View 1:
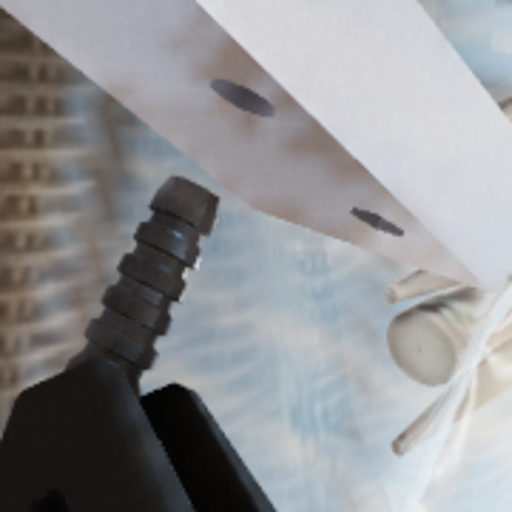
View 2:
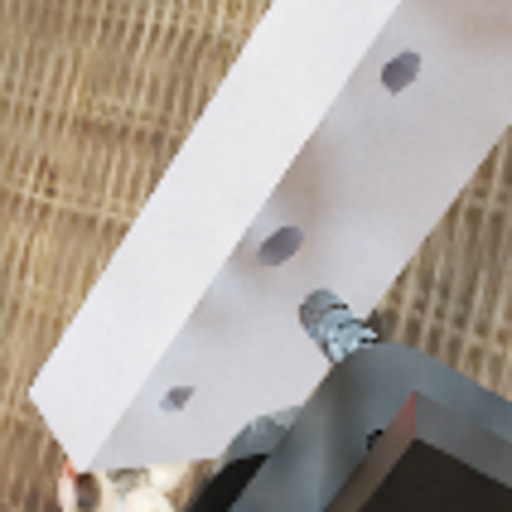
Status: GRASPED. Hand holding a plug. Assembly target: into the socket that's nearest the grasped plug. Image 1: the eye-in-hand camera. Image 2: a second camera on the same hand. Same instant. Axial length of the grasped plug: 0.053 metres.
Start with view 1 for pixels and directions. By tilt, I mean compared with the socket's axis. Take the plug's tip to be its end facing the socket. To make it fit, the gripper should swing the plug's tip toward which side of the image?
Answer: Right
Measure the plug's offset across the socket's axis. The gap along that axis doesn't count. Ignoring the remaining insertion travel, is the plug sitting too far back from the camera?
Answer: No.
